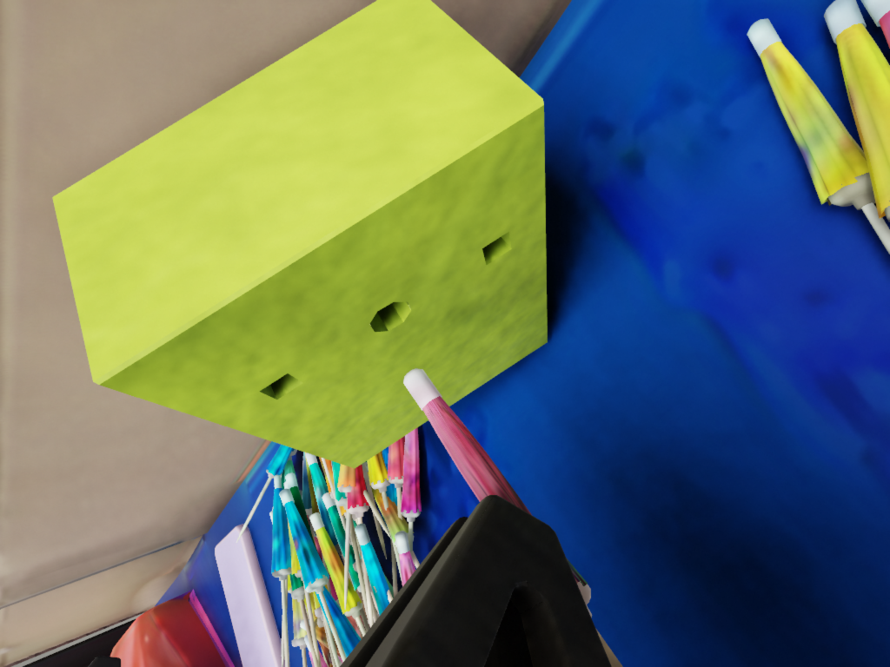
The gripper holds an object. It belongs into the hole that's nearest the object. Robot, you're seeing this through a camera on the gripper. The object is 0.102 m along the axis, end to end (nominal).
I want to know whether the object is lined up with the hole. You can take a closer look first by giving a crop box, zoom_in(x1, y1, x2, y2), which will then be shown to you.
zoom_in(310, 260, 550, 500)
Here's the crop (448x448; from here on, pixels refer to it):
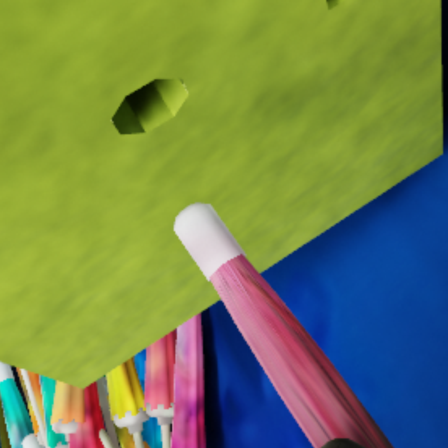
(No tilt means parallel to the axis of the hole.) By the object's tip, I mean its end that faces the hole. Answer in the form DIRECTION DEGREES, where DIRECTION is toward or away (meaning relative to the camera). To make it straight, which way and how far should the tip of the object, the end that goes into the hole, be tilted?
away 5
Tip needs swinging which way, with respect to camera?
Away from the camera.
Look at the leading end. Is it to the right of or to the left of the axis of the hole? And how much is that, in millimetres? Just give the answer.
2.6 mm left
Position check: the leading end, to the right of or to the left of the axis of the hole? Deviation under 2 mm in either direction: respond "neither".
left
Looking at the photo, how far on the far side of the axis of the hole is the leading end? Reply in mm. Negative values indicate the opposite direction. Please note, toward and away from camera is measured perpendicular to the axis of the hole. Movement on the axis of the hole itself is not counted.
7.2
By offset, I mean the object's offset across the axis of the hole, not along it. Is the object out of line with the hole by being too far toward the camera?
No
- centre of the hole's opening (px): [150, 106]
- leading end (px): [187, 210]
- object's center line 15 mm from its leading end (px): [261, 317]
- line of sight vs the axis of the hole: 59 degrees
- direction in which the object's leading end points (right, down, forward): [-0.57, -0.75, 0.35]
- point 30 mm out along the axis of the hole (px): [290, 329]
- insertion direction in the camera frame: [-0.51, -0.75, 0.44]
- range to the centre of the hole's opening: 9.8 cm
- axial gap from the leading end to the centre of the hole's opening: 10.2 mm
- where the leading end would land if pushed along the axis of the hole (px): [147, 144]
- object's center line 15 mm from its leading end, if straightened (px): [253, 319]
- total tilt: 6 degrees
